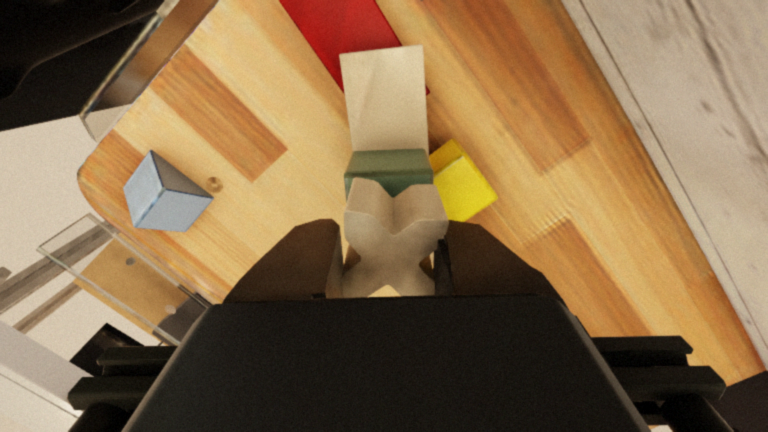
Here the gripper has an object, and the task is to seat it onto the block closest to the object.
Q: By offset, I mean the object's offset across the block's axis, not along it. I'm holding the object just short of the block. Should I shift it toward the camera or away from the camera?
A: I should shift it away from the camera.
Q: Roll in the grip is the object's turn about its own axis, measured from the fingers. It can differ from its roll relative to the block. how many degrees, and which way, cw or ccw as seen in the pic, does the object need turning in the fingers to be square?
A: 8° ccw
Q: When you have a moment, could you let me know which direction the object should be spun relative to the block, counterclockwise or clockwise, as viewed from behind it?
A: Counterclockwise
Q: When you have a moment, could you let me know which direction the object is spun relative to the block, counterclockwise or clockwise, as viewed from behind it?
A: Clockwise
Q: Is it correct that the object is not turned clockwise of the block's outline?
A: No
